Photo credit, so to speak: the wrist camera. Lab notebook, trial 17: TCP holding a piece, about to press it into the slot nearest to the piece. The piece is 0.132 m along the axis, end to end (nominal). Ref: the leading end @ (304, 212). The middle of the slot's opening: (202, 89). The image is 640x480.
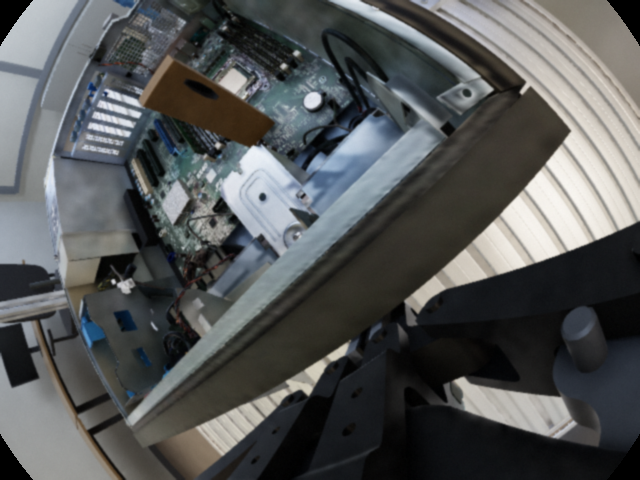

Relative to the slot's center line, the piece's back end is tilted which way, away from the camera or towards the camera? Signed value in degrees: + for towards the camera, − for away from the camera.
6
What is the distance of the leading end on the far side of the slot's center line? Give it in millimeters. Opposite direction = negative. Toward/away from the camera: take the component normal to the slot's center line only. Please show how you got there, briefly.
Leading end at (304, 212), slot at (202, 89)
Gap along the axis ≈ 130.7 mm
Pushed straight in, it lands at (198, 93)
Its miss has a component of 0.3 px away from the camera
Scale that way ≈ 0.96 px/mm
Offset = 0.3 / 0.96 = 0.3 mm
Answer: 0.3
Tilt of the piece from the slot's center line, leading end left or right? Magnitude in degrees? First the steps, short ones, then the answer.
Leading end at (304, 212)
50 mm back along its center line: (366, 286)
If it were straight, that would be at (368, 284)
The difference has a component of 2.3 px left
At about 2.04 px/mm, that's 2.3 / 2.04 = 1.1 mm
Its back end leans asin(1.1 / 50) = 1° that way, so its leading end points right
Answer: 1 degree right
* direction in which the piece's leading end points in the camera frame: [-0.61, -0.74, 0.29]
